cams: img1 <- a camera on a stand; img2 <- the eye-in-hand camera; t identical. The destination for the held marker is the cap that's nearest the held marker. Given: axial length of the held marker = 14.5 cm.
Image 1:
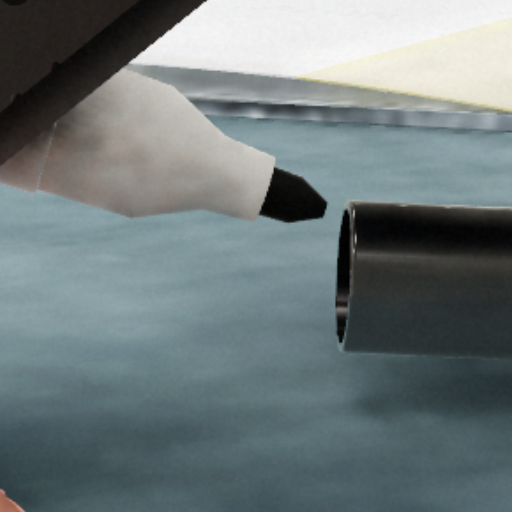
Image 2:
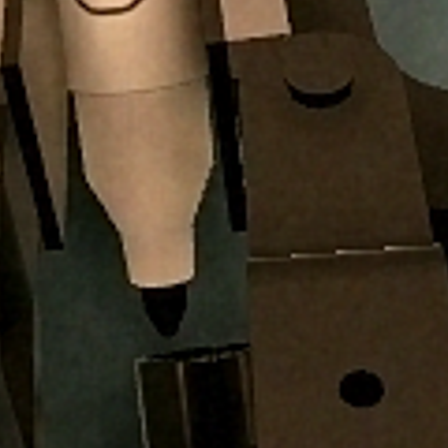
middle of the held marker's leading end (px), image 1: (324,209)
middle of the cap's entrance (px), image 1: (343,276)
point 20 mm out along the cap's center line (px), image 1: (135,267)
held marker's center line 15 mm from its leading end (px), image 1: (172,159)
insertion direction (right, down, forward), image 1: [1.00, 0.04, 0.08]
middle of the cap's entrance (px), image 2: (204,351)
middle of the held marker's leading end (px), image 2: (168,334)
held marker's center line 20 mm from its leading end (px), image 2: (146,140)
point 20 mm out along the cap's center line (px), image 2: (180,160)
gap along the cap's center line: 2.5 mm
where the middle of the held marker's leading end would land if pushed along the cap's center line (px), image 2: (171,360)
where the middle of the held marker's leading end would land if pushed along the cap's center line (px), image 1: (351,211)
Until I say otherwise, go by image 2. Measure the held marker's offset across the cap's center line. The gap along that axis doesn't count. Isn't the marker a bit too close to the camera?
Yes
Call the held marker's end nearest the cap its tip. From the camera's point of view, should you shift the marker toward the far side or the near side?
The far side
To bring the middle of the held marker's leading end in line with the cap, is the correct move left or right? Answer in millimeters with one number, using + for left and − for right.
-3.4
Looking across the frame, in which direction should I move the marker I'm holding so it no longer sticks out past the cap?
To the right.
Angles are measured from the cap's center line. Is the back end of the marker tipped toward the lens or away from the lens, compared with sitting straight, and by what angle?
Toward the lens, 16°
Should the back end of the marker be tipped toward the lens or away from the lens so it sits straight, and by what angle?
Away from the lens, 16°
